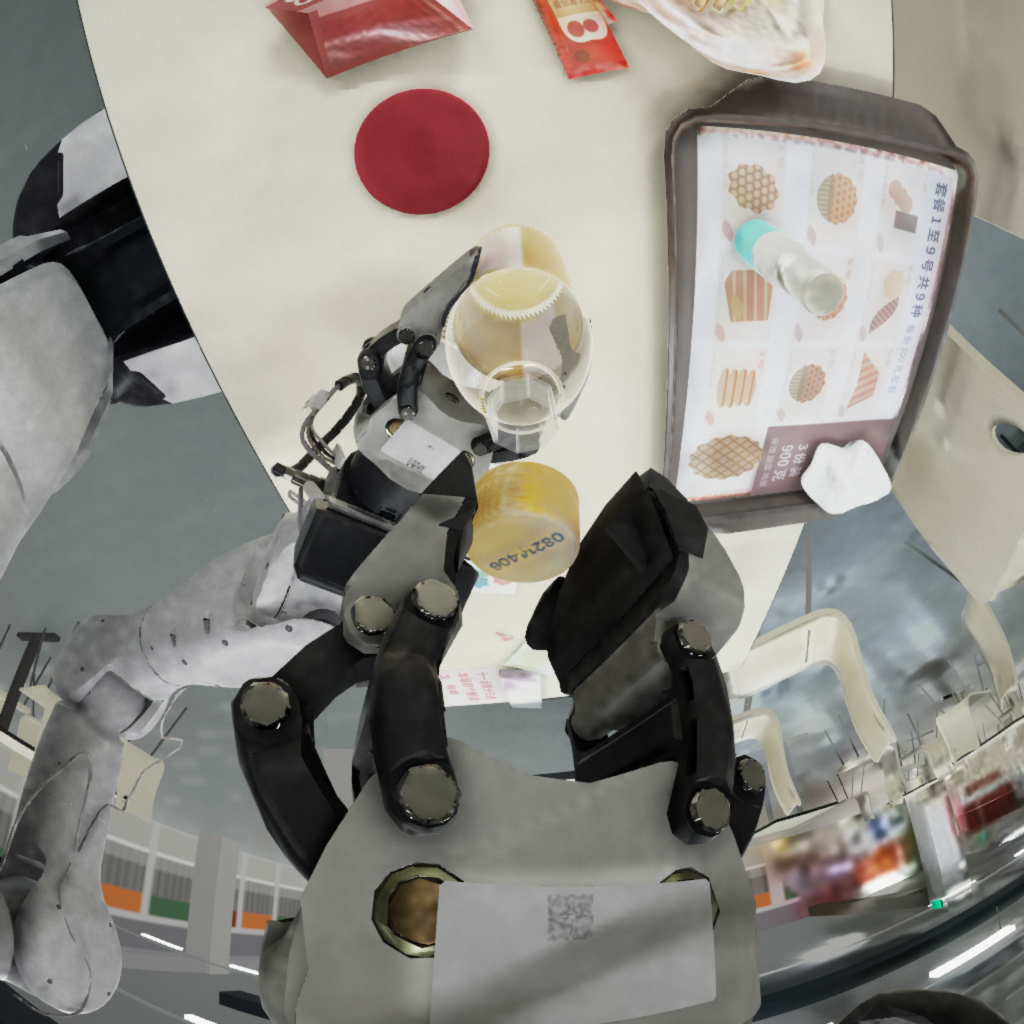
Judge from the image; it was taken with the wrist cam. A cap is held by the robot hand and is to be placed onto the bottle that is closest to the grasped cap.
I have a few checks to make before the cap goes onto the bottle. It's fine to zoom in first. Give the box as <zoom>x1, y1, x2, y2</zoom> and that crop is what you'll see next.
<zoom>350, 280, 660, 590</zoom>
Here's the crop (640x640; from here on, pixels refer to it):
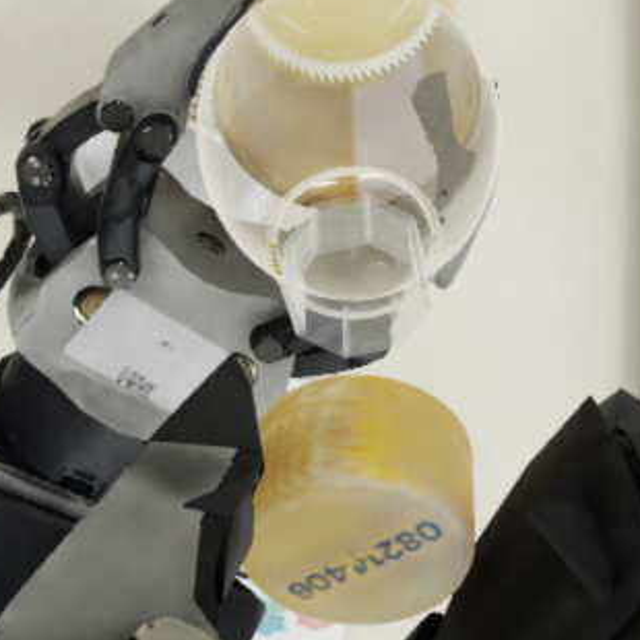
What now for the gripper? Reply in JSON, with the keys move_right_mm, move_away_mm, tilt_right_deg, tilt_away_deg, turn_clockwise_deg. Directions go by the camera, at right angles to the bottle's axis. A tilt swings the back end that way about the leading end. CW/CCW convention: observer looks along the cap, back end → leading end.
{"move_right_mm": 0.8, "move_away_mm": 2.7, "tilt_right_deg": 4, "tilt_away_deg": -1, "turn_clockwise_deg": 0}
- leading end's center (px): (359, 457)
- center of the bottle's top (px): (356, 300)
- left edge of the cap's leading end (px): (248, 458)
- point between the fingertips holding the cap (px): (361, 451)
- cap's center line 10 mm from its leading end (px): (357, 515)
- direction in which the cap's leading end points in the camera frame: [0.05, -0.72, 0.69]
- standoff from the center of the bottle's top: 0.0380 m
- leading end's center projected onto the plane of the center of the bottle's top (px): (351, 286)
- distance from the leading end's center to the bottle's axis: 0.0029 m
